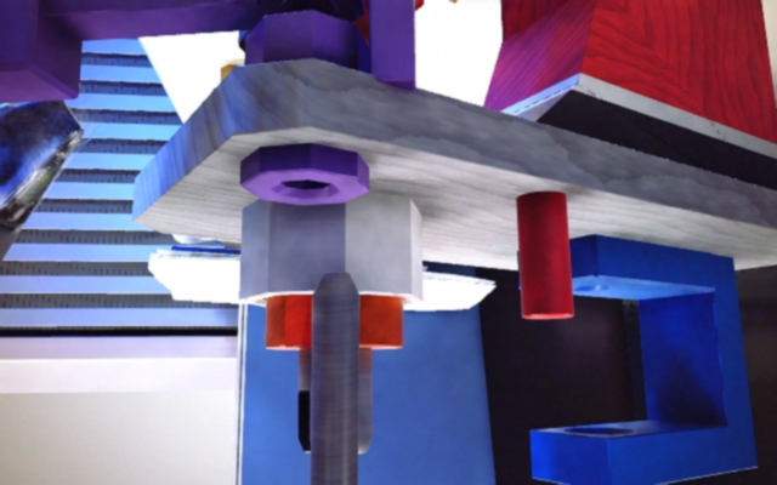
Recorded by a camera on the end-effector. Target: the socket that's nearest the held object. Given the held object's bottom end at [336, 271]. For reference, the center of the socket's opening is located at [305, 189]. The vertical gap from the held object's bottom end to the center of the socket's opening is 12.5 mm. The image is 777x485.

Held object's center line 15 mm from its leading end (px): [335, 373]
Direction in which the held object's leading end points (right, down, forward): [0.01, -1.00, 0.03]
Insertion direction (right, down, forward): [-0.01, -0.98, 0.20]
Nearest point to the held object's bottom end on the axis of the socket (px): [304, 271]
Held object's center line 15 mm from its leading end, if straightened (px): [335, 374]
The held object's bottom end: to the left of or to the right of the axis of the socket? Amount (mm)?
5 mm right
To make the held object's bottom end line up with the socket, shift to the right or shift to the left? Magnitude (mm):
5 mm left
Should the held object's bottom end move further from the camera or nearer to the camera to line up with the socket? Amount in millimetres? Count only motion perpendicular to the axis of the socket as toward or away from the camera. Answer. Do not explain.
0 mm
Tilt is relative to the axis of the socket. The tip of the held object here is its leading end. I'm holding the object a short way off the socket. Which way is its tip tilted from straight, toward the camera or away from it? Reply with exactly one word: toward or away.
toward
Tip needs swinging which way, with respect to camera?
Away from the camera.
